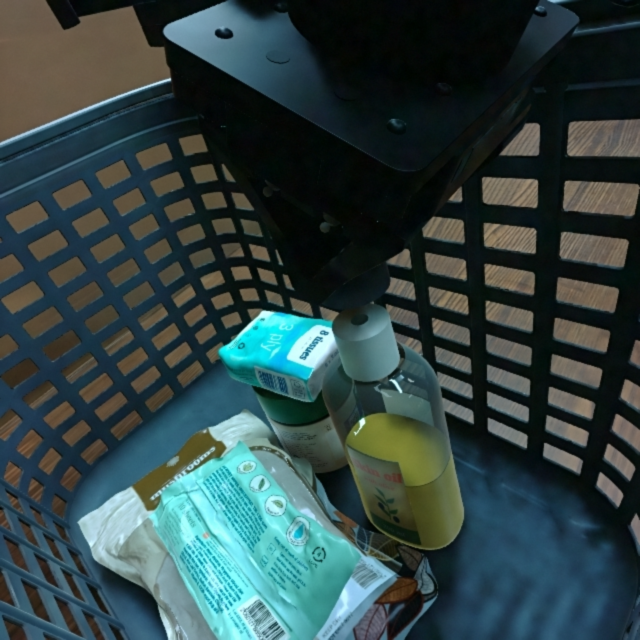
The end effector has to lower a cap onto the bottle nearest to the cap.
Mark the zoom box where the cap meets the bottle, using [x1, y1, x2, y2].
[280, 240, 420, 380]
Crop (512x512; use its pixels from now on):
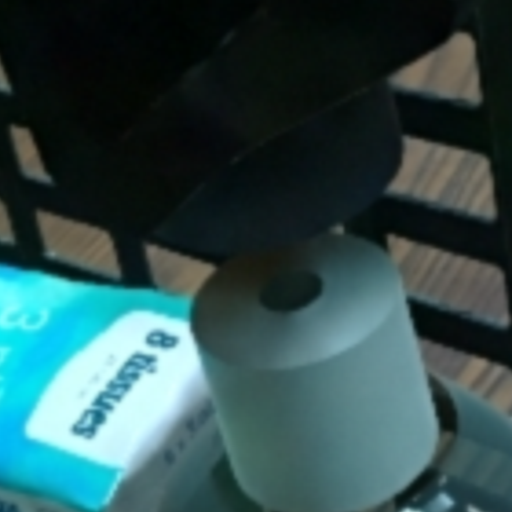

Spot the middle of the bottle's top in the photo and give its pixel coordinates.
(290, 291)

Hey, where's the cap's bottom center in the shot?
(269, 170)

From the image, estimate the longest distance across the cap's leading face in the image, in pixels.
272

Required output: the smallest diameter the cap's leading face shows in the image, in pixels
144

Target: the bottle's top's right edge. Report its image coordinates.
(396, 261)

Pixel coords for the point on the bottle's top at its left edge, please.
(185, 320)

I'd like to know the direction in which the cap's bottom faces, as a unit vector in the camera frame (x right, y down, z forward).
[0.27, 0.77, 0.57]

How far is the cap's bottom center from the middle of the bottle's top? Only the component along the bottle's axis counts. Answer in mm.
14.4 mm

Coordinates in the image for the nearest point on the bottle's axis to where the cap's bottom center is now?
(263, 195)

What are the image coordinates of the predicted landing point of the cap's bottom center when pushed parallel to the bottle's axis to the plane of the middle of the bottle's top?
(295, 265)

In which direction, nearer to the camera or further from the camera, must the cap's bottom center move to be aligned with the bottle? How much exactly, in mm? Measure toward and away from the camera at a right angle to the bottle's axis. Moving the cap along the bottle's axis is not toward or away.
4.8 mm nearer

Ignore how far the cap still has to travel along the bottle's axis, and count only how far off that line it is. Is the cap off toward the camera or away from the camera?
away from the camera
